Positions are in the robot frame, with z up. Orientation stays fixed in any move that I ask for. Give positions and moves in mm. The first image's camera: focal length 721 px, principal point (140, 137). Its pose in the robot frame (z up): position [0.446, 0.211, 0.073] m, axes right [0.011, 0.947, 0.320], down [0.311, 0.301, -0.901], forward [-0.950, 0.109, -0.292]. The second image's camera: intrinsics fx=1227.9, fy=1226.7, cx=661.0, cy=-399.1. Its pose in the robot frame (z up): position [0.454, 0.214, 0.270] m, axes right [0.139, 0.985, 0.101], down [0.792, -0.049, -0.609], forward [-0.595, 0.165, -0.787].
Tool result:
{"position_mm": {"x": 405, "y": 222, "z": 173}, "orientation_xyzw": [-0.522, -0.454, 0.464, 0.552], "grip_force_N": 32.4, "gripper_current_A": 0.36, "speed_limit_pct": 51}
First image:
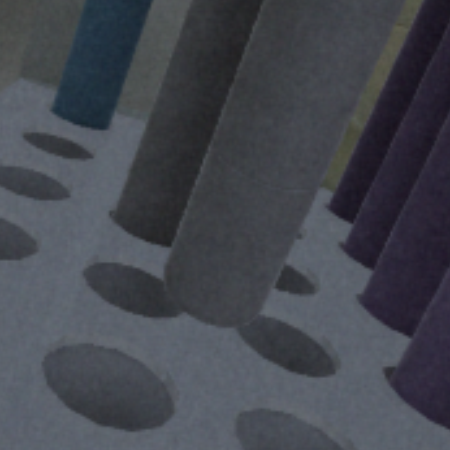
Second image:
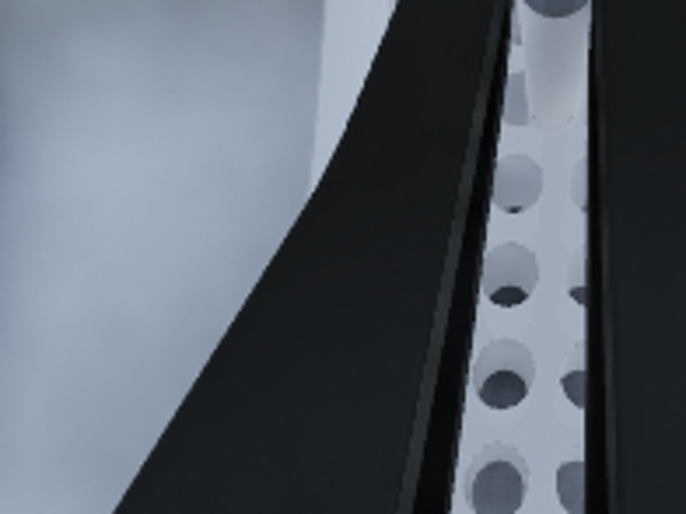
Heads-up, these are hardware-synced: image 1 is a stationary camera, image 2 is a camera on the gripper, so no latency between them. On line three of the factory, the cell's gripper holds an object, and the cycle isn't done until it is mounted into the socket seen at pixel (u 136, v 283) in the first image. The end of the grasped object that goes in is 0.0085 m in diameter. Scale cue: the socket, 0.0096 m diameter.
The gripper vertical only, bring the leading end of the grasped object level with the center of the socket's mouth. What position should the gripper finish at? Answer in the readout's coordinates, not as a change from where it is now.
{"x": 405, "y": 222, "z": 171}
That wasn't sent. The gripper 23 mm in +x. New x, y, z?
{"x": 428, "y": 222, "z": 173}
